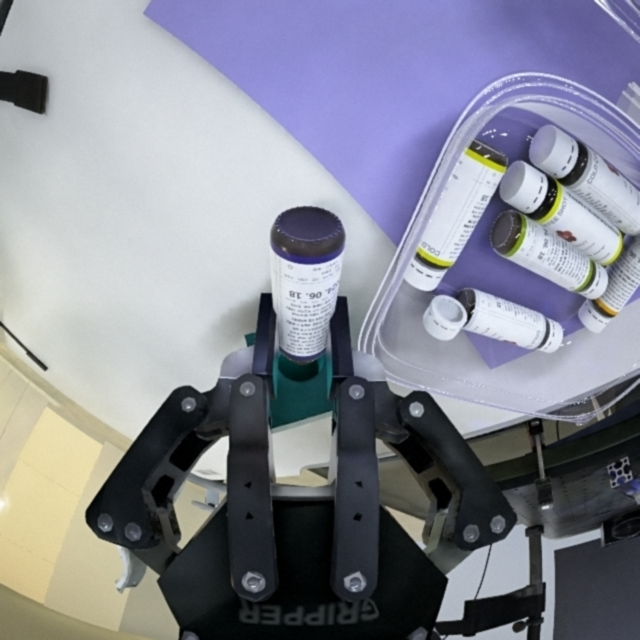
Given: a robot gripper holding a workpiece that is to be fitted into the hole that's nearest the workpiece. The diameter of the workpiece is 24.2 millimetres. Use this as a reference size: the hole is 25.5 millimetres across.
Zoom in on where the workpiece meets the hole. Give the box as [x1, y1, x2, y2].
[150, 200, 390, 440]
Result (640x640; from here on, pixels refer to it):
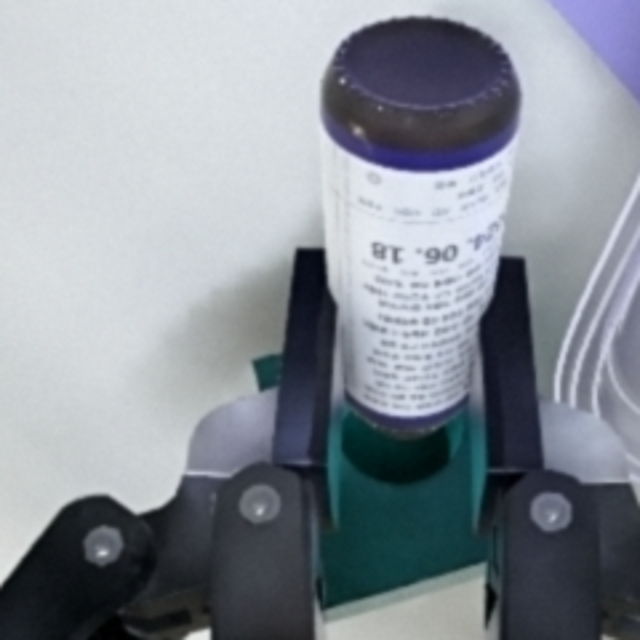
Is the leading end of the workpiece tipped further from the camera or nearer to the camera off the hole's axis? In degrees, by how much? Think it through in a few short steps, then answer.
Leading end at (405, 400)
50 mm back along its center line: (415, 187)
If it were straight, that would be at (433, 273)
The difference has a component of 86.9 px further from the camera
At about 6.86 px/mm, that's 86.9 / 6.86 = 12.7 mm
Its back end leans asin(12.7 / 50) = 15° that way, so its leading end points nearer to the camera
Final answer: Nearer, 15 degrees
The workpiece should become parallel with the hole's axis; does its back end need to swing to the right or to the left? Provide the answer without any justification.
Right
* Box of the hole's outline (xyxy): [333, 360, 462, 484]
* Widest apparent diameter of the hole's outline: 129 px
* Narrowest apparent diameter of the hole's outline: 122 px
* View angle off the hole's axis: 17 degrees
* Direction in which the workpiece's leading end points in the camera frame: [-0.07, 0.63, 0.77]
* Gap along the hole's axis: 19.1 mm
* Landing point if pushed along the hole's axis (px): (398, 430)
